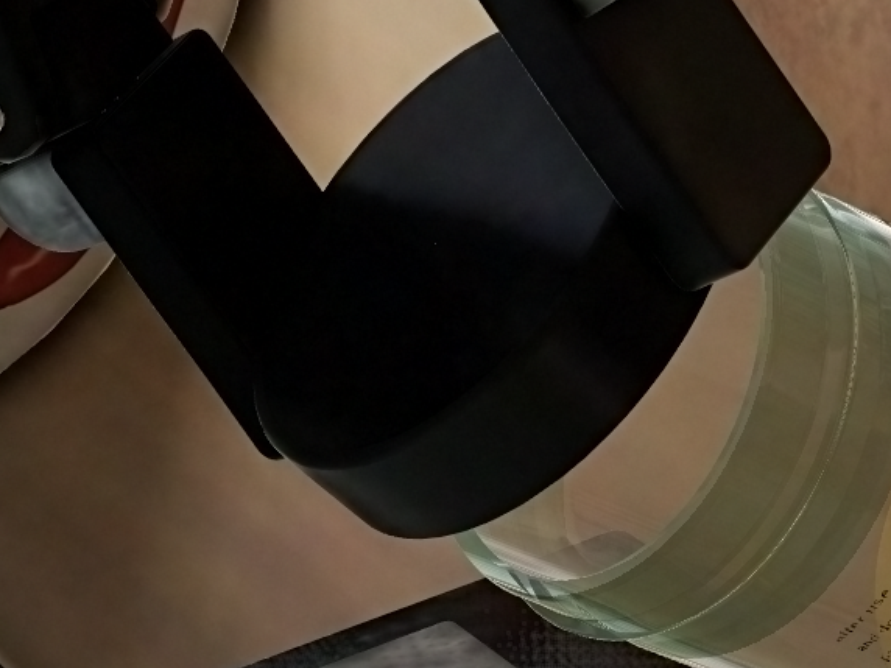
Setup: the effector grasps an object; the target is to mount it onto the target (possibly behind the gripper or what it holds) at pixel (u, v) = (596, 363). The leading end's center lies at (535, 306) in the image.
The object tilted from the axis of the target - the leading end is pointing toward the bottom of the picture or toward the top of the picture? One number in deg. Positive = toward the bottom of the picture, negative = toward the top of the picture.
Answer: +14
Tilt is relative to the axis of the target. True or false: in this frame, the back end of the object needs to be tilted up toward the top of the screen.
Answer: False
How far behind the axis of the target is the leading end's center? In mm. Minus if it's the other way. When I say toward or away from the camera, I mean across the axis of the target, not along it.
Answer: +2.0
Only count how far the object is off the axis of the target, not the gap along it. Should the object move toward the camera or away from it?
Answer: toward
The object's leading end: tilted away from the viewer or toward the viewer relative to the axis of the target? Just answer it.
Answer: Toward
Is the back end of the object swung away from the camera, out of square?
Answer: Yes
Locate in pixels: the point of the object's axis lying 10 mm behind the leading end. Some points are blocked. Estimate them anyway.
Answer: (461, 247)
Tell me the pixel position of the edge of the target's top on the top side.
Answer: (692, 134)
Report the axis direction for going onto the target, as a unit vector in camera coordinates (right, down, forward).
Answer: [0.72, 0.31, 0.62]
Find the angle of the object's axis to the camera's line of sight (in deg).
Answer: 60°
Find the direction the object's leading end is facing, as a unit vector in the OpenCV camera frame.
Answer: [0.68, 0.55, 0.48]
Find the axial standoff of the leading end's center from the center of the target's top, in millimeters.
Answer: 7.8 mm
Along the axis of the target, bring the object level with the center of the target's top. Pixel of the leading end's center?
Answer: (595, 331)
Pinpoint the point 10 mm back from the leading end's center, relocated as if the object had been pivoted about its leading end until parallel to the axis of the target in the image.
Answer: (458, 273)
